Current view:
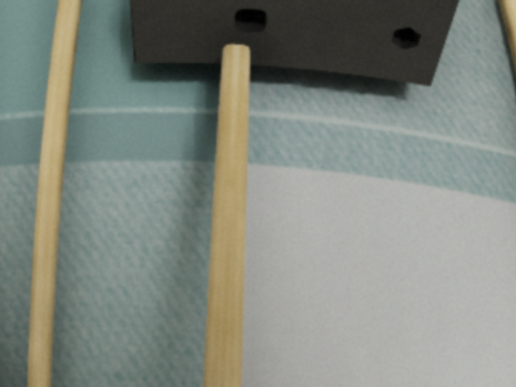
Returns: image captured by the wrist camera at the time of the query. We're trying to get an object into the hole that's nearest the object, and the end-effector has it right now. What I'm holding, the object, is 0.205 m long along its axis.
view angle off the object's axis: 30 degrees
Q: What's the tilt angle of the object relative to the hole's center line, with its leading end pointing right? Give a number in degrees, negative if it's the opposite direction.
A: 0
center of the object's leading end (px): (236, 53)
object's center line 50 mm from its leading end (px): (229, 209)
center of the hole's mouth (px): (250, 20)
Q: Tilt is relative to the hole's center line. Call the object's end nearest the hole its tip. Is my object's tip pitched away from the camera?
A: Yes.
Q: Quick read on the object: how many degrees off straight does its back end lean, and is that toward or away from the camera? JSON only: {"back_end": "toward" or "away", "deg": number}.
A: {"back_end": "toward", "deg": 3}
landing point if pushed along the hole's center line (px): (236, 40)
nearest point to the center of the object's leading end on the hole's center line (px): (250, 33)
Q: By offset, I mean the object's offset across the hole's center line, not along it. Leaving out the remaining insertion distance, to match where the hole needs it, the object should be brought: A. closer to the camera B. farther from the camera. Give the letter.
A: A
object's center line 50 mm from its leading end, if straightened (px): (229, 218)
